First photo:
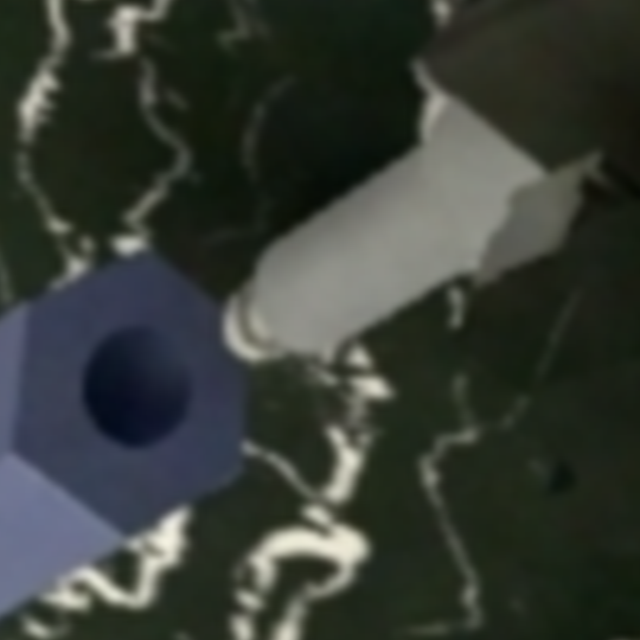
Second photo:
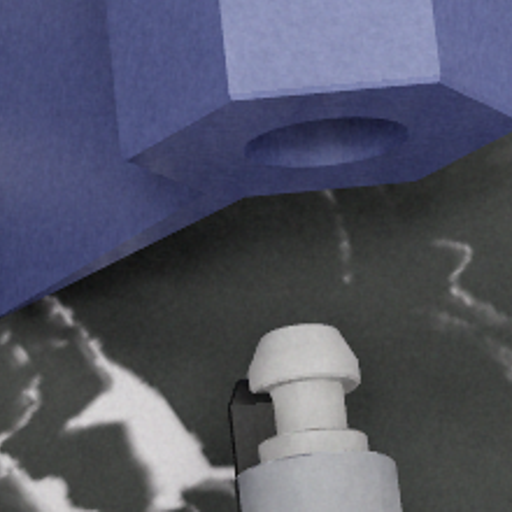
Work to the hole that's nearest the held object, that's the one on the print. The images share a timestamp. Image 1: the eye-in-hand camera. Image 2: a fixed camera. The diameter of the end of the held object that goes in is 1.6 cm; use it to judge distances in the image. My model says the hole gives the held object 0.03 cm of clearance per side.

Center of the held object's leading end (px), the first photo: (248, 329)
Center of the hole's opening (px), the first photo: (138, 385)
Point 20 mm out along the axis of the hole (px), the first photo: (214, 336)
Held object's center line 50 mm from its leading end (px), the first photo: (462, 194)
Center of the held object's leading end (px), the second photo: (298, 334)
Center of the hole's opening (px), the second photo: (326, 142)
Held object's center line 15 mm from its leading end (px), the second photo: (315, 480)
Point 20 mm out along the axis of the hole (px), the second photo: (348, 337)
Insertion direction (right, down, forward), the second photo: [-0.12, -0.94, 0.31]
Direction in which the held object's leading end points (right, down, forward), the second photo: [-0.12, -0.94, 0.32]
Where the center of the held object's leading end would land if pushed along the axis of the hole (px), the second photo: (280, 161)
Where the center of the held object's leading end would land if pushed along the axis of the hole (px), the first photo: (180, 373)
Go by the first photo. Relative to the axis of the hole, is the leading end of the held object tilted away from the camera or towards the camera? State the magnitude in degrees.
Away, 1°
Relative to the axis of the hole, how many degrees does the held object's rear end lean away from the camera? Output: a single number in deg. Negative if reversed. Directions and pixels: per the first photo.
-1
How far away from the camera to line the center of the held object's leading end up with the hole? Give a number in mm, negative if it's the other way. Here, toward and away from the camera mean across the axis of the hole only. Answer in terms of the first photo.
-7
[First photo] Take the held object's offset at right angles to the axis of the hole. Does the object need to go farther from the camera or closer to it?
Closer to the camera, by 7 mm.
